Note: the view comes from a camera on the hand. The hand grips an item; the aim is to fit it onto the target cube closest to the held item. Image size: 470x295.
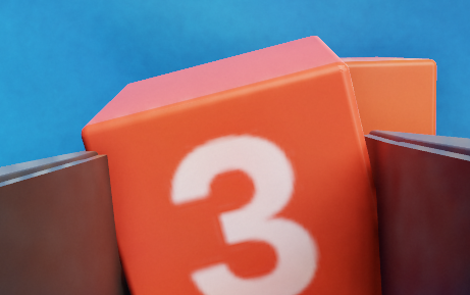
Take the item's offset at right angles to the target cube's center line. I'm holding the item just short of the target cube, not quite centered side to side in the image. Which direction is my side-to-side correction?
Rightward.
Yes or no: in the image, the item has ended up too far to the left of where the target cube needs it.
Yes
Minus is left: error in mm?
-17.1 mm
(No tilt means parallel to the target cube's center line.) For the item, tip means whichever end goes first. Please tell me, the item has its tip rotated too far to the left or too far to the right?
Too far to the right.
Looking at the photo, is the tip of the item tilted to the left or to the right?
To the right.
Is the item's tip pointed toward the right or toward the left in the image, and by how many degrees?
Toward the right, 7°
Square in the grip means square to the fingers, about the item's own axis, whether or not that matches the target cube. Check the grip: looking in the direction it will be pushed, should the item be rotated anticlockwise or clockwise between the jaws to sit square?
It should be rotated clockwise between the jaws.
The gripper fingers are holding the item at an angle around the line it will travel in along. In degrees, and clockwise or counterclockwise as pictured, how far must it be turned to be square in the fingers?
11 degrees, clockwise
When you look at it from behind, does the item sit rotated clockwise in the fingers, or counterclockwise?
counterclockwise
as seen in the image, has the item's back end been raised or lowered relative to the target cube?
it's been lowered.
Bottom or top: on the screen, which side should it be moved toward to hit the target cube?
bottom
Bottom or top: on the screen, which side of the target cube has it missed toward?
top
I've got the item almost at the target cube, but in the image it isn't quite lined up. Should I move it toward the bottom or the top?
bottom
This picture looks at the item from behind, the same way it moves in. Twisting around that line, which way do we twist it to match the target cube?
Clockwise.
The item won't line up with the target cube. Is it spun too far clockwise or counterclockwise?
It's spun 14° too far counterclockwise.
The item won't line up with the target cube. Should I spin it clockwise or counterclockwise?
Spin it 14° clockwise.
